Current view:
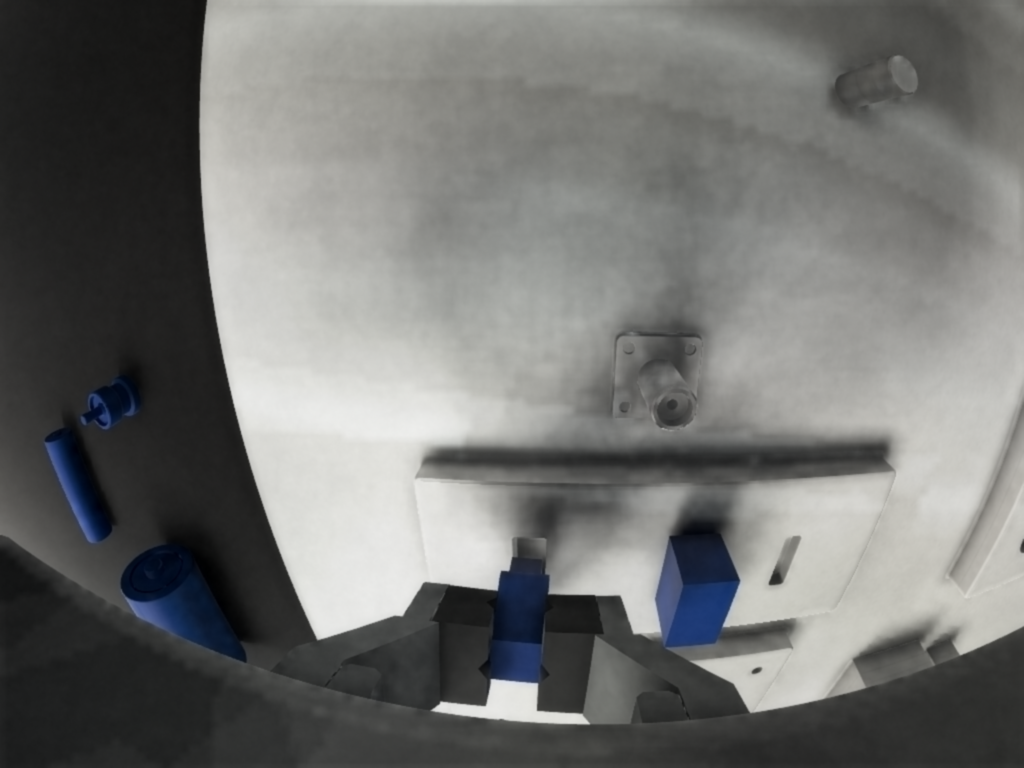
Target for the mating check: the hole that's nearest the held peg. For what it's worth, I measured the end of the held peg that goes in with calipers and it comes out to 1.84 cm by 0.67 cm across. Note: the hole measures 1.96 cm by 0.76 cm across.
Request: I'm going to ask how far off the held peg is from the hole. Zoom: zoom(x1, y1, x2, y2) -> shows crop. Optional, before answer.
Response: zoom(410, 530, 630, 750)
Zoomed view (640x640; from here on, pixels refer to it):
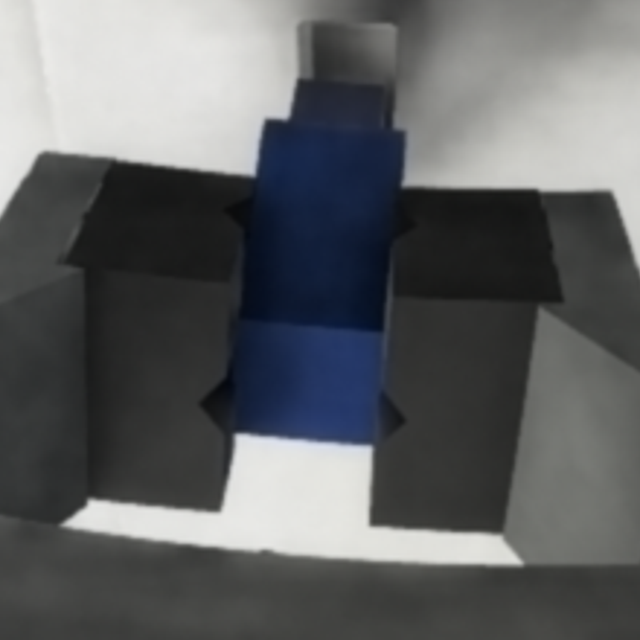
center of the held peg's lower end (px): (332, 184)
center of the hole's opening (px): (347, 114)
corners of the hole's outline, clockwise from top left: (297, 21), (397, 24), (393, 196), (303, 192)
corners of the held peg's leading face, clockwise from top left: (296, 78), (385, 85), (365, 281), (282, 273)
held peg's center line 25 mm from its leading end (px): (307, 383)
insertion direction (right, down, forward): [0.09, -0.36, 0.93]
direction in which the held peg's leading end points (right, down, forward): [0.08, -0.09, 0.99]
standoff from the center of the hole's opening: 5.6 mm
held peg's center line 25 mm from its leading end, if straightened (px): (303, 451)
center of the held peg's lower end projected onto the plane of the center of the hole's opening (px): (337, 134)

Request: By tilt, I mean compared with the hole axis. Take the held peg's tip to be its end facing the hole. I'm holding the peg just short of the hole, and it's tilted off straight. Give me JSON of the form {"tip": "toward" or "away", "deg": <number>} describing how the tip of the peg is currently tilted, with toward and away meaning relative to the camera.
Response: {"tip": "away", "deg": 16}

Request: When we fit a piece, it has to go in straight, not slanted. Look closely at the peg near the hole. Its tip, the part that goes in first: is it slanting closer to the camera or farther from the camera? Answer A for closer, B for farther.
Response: B

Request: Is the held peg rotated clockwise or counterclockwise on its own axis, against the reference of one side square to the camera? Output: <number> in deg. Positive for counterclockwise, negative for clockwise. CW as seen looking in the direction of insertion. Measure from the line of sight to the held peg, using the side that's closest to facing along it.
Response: 1

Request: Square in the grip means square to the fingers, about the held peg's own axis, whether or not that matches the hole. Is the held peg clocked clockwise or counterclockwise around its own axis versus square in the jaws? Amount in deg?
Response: clockwise, 1°

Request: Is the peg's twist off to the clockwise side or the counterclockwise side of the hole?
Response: clockwise

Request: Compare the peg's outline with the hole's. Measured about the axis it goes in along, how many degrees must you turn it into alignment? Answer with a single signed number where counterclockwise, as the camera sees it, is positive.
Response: +4 degrees

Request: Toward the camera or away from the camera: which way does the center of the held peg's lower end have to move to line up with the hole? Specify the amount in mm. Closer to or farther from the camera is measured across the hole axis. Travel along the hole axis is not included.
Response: toward, 2.5 mm

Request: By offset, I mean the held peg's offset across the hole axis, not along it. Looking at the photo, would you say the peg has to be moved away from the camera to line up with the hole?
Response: No

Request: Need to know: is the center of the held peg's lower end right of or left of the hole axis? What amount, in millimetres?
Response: left, 0.7 mm
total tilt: 16°
